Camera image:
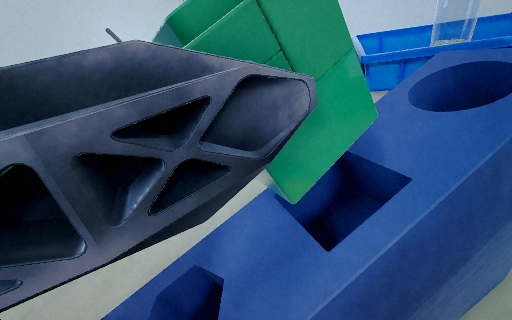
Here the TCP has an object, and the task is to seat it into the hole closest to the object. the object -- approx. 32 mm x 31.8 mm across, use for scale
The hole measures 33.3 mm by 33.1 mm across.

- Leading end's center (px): [298, 145]
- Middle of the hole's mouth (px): [333, 189]
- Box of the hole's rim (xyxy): [273, 146, 413, 253]
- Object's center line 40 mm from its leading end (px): [215, 9]
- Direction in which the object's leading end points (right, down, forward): [0.53, 0.69, 0.50]
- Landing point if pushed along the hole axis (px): [324, 195]
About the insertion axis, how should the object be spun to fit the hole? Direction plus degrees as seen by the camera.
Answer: CW 6°
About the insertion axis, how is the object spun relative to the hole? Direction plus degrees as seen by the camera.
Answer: CCW 6°
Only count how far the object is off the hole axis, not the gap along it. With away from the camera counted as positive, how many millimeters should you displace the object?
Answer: 1 mm
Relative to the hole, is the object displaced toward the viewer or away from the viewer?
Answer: Toward the viewer
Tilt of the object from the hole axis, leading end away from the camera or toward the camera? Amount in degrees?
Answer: Away, 1 degree
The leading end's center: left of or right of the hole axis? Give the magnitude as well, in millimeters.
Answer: Left, 4 mm
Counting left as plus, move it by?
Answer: -4 mm
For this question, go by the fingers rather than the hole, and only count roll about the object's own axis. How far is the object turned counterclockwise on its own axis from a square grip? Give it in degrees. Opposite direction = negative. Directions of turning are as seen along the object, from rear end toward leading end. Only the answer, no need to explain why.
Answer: +6
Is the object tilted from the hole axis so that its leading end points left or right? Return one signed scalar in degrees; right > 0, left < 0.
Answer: +3
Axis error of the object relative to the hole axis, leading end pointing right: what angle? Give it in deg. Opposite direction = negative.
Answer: +3
